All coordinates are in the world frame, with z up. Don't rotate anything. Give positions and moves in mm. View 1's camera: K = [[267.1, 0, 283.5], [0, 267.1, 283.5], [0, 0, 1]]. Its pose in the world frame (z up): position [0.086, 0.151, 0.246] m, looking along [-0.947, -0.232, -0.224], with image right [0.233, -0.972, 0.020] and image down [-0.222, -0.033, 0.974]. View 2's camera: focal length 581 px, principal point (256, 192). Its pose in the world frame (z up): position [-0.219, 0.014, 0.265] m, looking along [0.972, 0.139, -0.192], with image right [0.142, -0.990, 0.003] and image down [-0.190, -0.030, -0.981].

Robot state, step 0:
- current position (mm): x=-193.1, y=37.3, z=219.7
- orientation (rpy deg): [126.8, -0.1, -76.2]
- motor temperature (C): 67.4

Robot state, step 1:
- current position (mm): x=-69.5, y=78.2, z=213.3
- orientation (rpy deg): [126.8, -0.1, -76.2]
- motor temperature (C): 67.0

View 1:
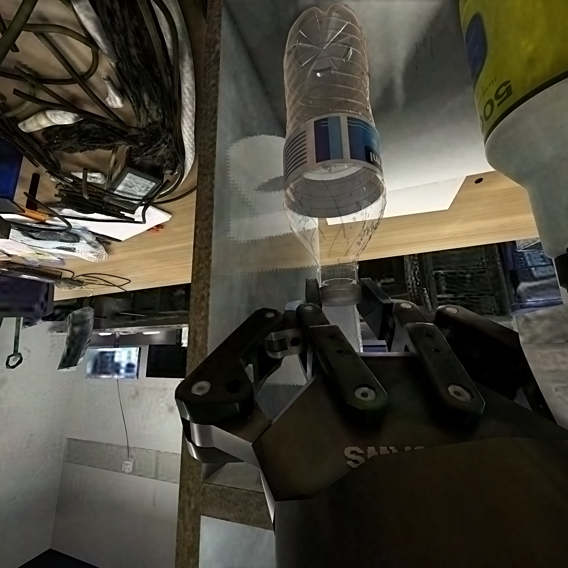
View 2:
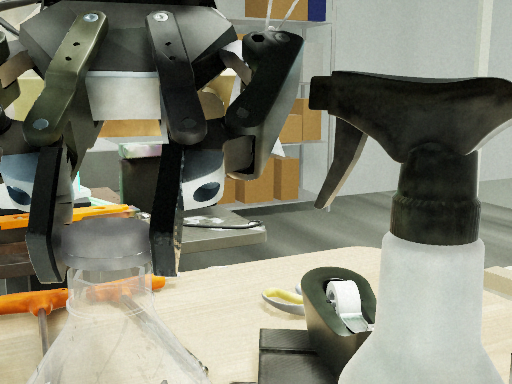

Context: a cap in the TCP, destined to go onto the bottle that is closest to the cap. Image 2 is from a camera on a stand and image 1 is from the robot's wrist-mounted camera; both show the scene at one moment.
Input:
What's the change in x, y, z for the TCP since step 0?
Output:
x=123.6, y=40.9, z=-6.4
